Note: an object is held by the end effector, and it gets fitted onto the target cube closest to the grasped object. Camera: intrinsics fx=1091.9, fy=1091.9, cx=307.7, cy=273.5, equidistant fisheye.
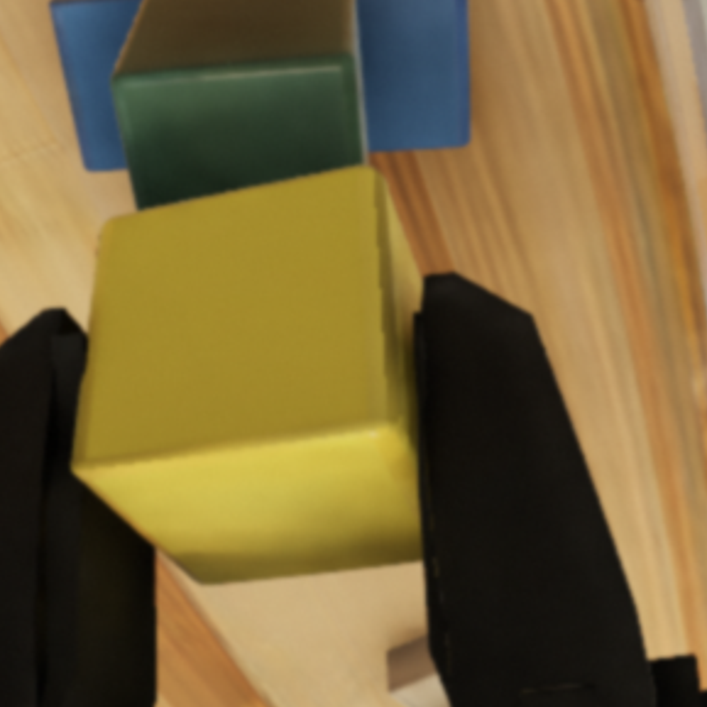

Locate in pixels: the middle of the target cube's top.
(244, 179)
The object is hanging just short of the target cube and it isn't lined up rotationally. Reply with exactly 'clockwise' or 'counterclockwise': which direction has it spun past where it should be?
counterclockwise
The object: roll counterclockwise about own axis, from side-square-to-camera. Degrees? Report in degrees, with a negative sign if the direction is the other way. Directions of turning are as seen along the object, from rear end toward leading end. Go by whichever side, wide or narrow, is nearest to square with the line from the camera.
18
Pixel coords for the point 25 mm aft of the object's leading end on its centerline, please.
(277, 485)
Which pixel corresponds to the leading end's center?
(279, 273)
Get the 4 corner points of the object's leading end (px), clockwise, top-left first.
(93, 215), (380, 155), (442, 324), (201, 364)
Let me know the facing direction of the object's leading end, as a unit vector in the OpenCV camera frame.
[-0.01, -0.81, 0.59]
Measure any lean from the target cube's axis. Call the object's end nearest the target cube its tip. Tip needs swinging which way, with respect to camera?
Away from the camera.
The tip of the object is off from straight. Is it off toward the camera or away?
toward
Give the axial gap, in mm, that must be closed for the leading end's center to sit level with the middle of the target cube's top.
18.8 mm
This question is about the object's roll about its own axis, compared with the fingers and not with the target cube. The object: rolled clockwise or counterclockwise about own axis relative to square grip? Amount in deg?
counterclockwise, 6°
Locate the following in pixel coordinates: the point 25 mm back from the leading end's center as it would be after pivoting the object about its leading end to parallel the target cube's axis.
(267, 436)
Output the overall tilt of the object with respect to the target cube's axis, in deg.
18°
